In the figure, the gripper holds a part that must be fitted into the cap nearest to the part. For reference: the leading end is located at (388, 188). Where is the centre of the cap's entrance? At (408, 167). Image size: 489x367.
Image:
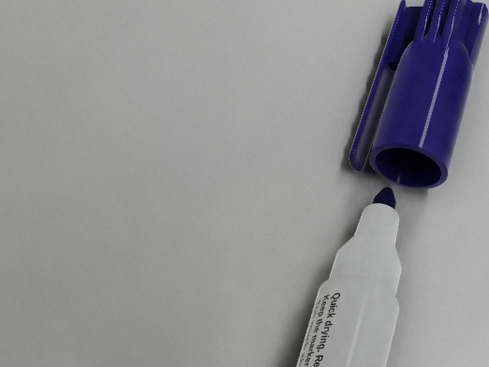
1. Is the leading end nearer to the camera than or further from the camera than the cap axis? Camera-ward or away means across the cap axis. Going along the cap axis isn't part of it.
further
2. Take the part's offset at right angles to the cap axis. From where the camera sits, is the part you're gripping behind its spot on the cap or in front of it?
Behind
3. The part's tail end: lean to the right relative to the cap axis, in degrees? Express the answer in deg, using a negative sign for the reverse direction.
1.2
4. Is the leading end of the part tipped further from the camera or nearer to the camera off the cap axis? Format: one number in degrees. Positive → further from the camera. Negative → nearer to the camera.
14.9
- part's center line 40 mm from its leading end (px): (344, 353)
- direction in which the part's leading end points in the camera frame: [0.23, -0.83, 0.50]
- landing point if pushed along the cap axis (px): (393, 170)
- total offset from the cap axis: 4 mm
